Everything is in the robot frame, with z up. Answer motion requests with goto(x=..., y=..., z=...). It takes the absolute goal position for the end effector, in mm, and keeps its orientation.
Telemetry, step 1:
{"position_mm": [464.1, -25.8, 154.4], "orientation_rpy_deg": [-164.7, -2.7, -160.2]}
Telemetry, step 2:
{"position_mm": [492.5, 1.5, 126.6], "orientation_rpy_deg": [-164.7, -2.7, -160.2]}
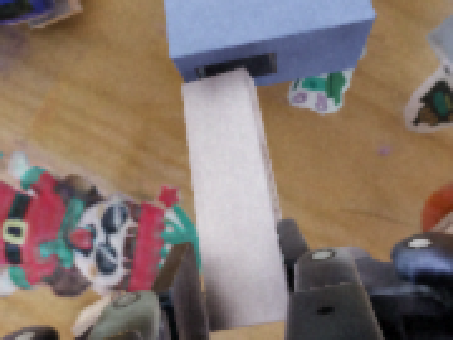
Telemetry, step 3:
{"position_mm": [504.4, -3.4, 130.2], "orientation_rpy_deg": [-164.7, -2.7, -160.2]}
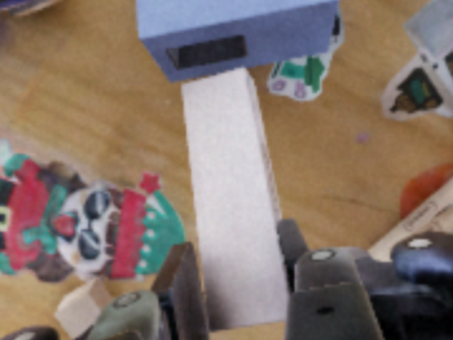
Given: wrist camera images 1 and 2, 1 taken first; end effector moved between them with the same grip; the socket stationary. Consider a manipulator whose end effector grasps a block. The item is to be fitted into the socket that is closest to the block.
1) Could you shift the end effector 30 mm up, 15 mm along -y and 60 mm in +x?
goto(x=564.4, y=-18.4, z=160.2)
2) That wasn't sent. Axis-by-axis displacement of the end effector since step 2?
[11.9, -4.9, 3.6]
